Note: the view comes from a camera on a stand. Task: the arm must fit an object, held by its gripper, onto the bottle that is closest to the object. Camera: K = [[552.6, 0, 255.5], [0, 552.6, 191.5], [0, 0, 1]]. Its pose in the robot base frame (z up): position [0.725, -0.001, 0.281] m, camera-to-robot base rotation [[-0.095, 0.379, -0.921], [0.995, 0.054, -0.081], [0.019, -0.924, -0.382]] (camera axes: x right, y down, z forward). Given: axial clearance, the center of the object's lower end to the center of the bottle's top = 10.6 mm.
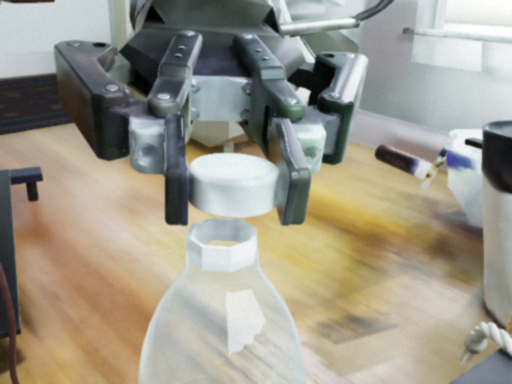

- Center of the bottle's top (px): x=222, y=232
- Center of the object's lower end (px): x=232, y=199
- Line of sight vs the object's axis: 68°
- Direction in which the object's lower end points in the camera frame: [-0.08, 0.93, 0.36]
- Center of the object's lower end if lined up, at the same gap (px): x=222, y=202
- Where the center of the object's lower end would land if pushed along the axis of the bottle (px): x=232, y=228

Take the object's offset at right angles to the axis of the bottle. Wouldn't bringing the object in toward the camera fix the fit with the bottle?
Yes

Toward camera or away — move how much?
2.7 mm toward the camera.

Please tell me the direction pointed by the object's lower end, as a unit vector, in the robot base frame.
[0.02, -0.06, -1.00]

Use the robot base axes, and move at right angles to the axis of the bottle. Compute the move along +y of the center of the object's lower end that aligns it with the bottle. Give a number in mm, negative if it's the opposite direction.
-3.0

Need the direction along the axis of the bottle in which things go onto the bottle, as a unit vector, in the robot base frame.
[0.00, 0.00, -1.00]
